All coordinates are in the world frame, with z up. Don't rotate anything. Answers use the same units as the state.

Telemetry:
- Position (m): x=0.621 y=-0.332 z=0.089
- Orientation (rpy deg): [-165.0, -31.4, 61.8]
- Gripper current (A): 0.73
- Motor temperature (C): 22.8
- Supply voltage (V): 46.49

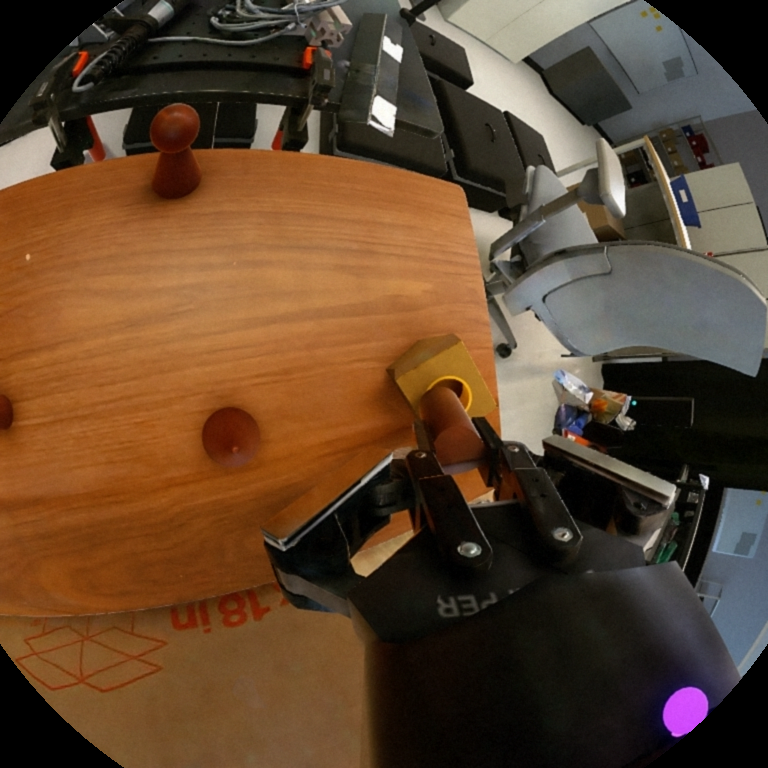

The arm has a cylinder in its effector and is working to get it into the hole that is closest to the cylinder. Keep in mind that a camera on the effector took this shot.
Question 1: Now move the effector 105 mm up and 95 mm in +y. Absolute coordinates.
x=0.621 y=-0.237 z=0.194
